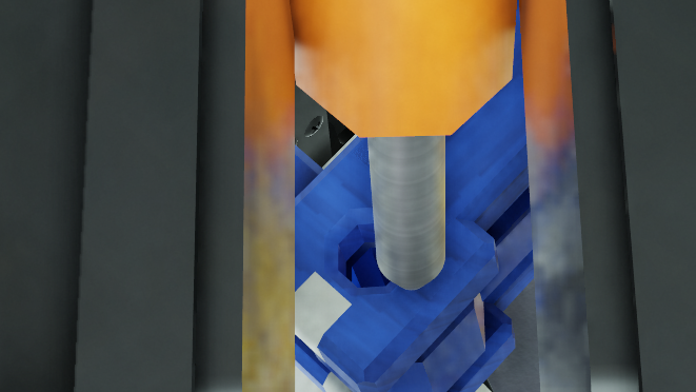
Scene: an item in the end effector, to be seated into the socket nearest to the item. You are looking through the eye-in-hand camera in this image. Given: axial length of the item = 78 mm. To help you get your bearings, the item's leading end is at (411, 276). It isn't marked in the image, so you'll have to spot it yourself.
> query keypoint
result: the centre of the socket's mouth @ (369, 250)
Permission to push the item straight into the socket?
No. Swing the item's back end 7.4° left and 3.2° closer to the camera, pivoting on its leading end. Move the item 0.3 cm left and 0.7 cm farther from the camera. Then guide it straight in.
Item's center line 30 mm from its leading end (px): (404, 93)
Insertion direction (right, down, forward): [0.14, 0.50, 0.85]
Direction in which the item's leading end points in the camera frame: [0.04, 0.58, 0.81]
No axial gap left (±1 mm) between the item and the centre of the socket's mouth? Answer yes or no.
No
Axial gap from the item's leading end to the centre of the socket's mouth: 0.8 cm
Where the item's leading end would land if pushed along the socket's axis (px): (422, 307)
